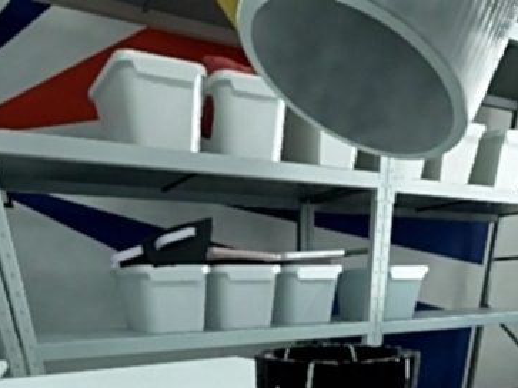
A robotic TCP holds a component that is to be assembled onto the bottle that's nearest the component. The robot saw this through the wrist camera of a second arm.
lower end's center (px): (351, 88)
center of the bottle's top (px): (335, 352)
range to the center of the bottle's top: 7.3 cm
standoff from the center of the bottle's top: 27.6 mm
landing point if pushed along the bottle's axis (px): (339, 354)
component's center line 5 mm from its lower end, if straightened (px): (354, 25)

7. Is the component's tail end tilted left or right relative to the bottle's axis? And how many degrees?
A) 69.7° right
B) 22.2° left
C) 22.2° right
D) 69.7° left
C

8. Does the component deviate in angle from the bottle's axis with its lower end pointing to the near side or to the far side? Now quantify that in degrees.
9.3° to the near side

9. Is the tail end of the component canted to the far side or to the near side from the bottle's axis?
far side
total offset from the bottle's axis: 1.6 mm
